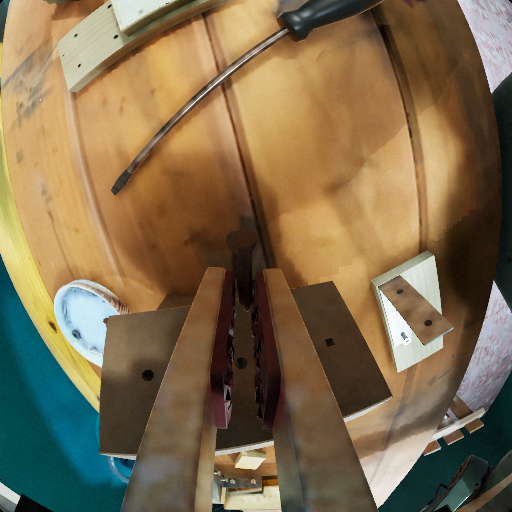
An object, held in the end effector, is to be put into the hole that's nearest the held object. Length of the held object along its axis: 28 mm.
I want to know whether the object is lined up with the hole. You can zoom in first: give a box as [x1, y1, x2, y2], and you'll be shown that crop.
[160, 230, 330, 400]
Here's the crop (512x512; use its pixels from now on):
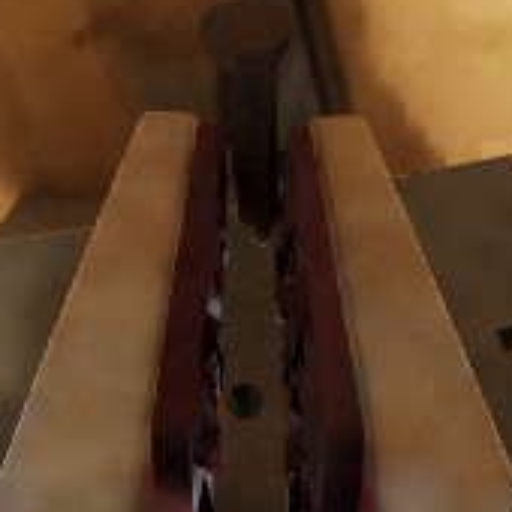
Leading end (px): (260, 243)
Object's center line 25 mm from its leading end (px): (248, 50)
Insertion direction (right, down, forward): [-0.01, 0.74, 0.67]
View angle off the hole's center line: 23°
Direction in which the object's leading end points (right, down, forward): [0.02, 0.80, 0.61]
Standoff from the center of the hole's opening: 24.4 mm
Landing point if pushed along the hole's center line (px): (264, 347)

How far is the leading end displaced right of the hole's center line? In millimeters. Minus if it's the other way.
3.0

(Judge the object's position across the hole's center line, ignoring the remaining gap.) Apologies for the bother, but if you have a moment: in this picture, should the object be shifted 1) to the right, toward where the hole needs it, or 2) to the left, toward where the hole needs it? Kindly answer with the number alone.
2

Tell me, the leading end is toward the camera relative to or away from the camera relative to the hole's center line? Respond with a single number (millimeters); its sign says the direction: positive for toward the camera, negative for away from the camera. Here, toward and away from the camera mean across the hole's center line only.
-7.7

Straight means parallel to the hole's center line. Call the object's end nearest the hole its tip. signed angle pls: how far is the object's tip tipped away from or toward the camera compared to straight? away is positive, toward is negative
-5°

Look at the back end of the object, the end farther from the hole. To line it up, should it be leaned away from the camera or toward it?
Toward it
